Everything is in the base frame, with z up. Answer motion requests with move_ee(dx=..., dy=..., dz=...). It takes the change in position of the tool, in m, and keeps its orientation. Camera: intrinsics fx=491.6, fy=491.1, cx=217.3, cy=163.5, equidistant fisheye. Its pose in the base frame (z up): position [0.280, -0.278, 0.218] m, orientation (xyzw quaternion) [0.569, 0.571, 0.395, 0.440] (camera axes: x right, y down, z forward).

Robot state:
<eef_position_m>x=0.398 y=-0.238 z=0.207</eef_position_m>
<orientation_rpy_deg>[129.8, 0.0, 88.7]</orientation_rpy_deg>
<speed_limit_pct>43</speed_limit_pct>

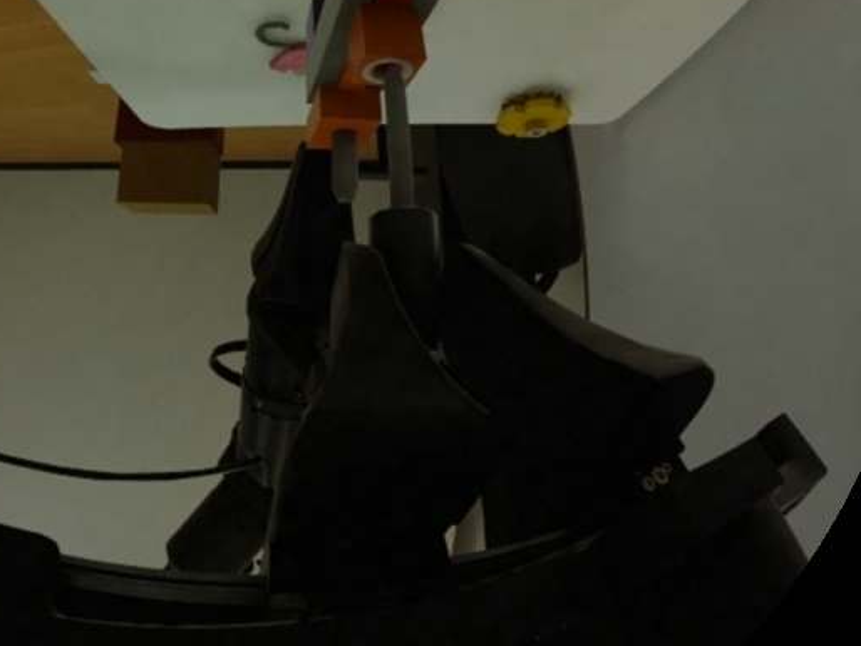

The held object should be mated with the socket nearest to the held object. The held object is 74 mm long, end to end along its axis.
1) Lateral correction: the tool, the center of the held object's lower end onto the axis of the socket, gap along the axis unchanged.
move_ee(dx=0.007, dy=0.001, dz=0.000)
